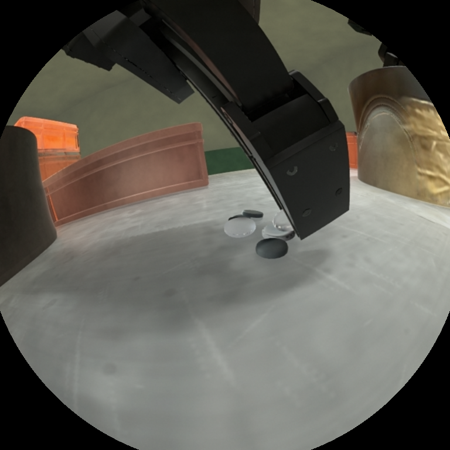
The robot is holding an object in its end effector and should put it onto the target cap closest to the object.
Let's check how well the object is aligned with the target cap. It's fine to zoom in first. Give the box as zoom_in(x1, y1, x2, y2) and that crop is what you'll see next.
zoom_in(240, 170, 360, 290)
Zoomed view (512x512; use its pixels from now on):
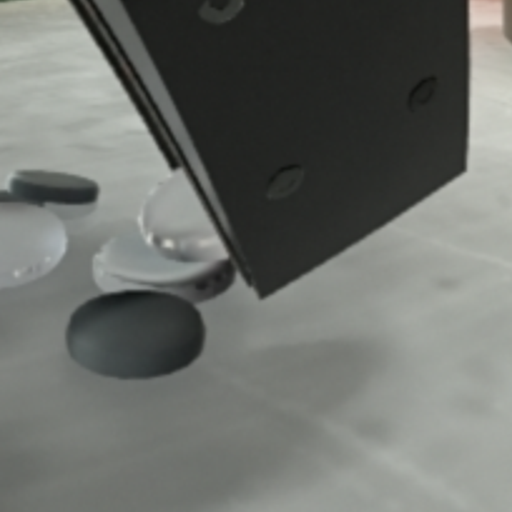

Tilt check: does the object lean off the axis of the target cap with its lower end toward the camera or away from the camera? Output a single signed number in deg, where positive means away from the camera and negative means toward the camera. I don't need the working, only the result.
10

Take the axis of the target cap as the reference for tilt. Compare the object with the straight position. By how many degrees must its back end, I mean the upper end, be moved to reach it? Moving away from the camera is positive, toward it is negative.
+10°

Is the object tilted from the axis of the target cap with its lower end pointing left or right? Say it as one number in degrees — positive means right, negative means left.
17

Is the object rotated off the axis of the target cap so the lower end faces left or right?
right

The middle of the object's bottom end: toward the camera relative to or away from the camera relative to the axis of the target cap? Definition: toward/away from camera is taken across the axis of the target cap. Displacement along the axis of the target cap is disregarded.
toward

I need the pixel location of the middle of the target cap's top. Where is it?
(165, 253)

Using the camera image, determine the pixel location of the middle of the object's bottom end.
(222, 209)

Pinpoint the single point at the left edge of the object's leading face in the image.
(144, 230)

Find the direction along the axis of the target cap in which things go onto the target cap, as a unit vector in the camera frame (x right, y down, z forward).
[0.15, 0.92, 0.37]

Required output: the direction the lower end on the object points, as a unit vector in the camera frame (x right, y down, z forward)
[0.47, 0.79, 0.39]

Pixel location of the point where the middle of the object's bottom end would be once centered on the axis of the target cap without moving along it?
(163, 185)

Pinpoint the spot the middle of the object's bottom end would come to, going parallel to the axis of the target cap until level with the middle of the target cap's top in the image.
(221, 283)
